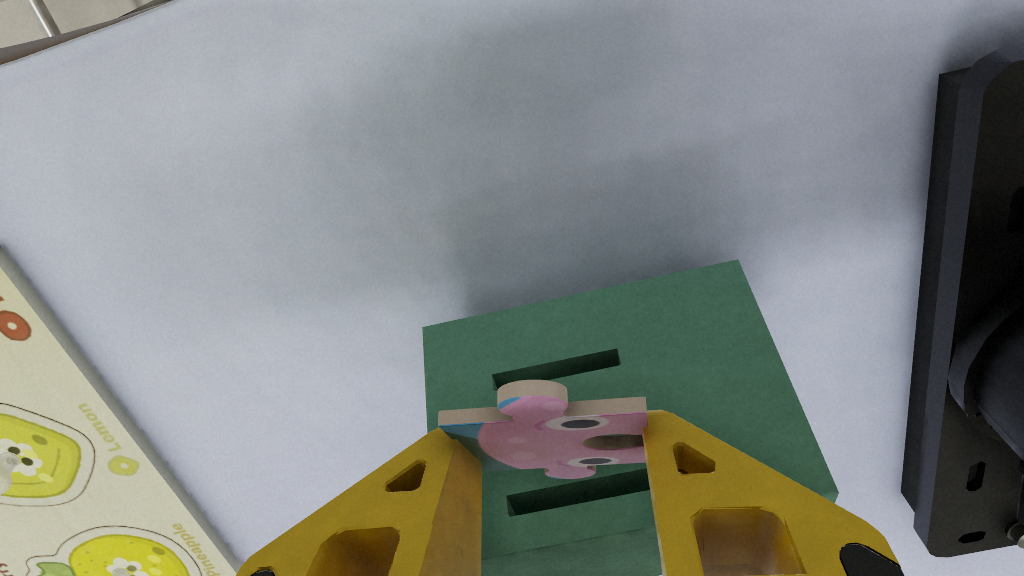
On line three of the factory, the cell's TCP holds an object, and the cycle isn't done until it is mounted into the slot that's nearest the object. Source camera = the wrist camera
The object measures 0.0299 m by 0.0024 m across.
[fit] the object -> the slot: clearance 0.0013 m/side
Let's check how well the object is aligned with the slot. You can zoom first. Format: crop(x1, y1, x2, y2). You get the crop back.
crop(330, 80, 780, 530)
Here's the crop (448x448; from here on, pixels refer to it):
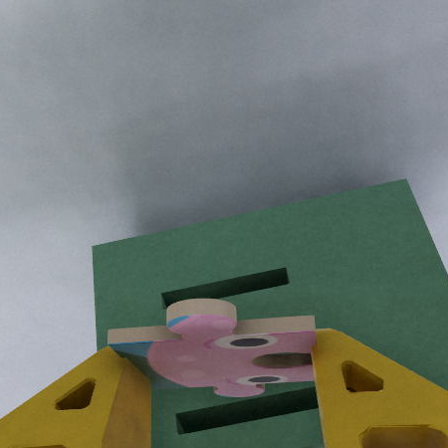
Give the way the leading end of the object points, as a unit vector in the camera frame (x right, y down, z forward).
[0.19, 0.44, 0.88]
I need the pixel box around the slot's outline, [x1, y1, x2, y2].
[175, 386, 322, 435]
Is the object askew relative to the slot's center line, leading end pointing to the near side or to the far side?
far side
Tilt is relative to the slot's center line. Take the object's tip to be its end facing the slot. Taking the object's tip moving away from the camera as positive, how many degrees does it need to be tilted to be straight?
-11°
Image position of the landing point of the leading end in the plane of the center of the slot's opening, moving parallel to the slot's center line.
(255, 438)
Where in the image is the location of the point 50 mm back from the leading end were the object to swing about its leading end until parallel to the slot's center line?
(196, 240)
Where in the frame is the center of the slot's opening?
(247, 410)
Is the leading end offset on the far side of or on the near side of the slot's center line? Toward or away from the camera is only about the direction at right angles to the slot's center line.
near side
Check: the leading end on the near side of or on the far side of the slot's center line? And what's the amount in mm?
near side, 6.5 mm
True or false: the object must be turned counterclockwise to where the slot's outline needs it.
True
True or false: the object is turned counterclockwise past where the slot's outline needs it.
False
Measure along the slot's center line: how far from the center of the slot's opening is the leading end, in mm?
24.6 mm
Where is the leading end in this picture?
(241, 391)
